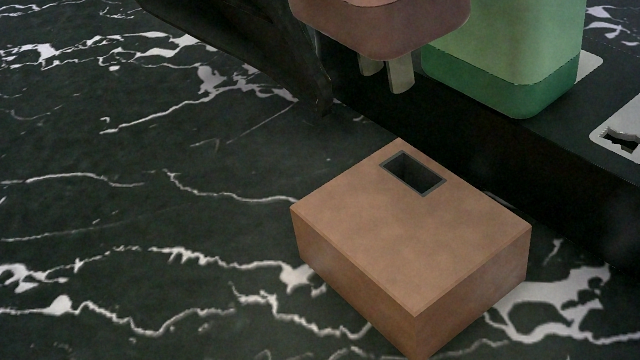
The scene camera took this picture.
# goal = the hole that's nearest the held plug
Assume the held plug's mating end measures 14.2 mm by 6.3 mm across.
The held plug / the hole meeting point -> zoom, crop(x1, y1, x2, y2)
crop(210, 0, 530, 320)
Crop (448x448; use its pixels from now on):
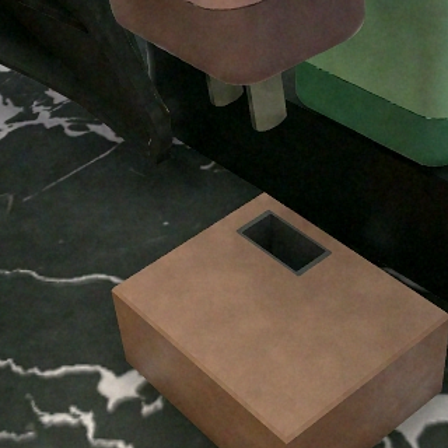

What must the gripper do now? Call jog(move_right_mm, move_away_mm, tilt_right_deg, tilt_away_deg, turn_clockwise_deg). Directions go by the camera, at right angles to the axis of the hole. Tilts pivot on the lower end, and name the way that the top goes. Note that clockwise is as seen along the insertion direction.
jog(5.0, 4.9, 5, -6, -6)

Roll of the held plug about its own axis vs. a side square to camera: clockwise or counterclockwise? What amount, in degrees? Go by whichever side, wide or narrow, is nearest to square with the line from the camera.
31° counterclockwise

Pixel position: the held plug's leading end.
(248,114)

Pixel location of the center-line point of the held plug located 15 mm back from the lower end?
(235,34)

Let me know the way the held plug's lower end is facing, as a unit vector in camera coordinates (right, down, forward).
[0.20, 0.78, 0.59]

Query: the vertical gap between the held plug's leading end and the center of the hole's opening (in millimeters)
35.1

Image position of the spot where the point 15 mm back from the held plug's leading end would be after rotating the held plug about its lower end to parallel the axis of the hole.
(243,38)

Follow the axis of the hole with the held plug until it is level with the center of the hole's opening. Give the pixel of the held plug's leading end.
(258,260)
